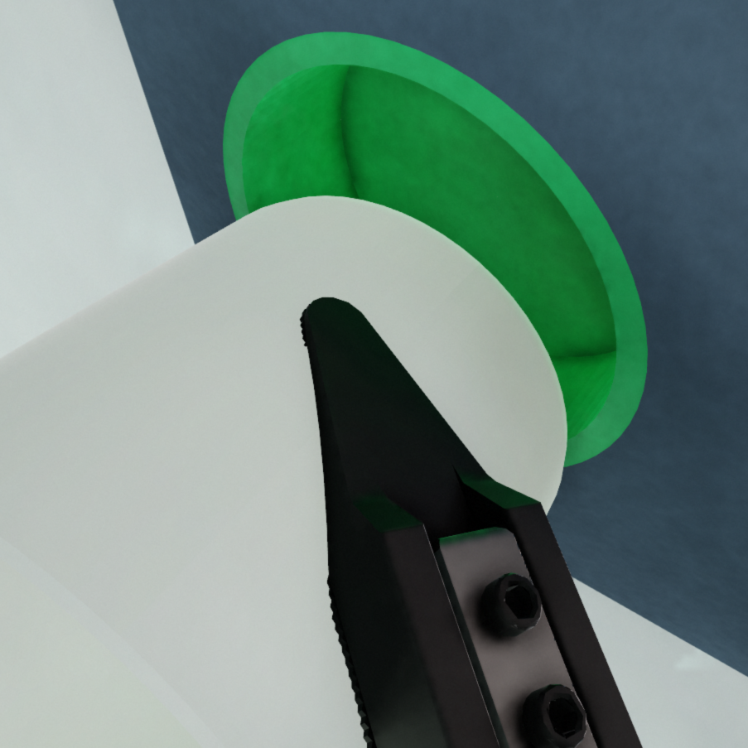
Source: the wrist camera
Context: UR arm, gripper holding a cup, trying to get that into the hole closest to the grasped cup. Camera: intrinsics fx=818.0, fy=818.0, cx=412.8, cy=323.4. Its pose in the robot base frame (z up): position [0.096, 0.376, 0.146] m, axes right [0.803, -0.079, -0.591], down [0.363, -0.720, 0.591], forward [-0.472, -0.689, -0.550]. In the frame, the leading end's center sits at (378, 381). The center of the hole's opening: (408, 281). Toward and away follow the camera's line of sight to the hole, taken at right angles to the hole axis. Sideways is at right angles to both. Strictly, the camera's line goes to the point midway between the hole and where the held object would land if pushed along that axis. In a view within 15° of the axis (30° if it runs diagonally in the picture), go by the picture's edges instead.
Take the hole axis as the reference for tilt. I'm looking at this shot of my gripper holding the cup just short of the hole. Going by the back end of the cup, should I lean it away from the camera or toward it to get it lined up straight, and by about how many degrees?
Away from the camera, 13°
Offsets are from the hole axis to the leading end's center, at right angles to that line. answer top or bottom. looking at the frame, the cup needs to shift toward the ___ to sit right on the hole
top
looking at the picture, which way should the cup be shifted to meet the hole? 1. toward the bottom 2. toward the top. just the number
2
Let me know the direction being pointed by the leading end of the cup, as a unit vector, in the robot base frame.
[-0.13, -0.18, -0.98]
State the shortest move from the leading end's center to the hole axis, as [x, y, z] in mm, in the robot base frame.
[1.8, 18.1, 0.0]
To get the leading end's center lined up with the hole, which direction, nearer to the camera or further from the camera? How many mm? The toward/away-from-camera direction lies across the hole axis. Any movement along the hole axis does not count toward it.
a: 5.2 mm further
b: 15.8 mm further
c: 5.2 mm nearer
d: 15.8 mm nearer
d
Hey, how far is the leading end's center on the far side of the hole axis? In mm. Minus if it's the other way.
15.8
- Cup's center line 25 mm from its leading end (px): (299, 464)
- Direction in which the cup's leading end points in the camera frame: [0.48, -0.50, 0.72]
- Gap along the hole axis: 9.7 mm
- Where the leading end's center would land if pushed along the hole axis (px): (408, 349)
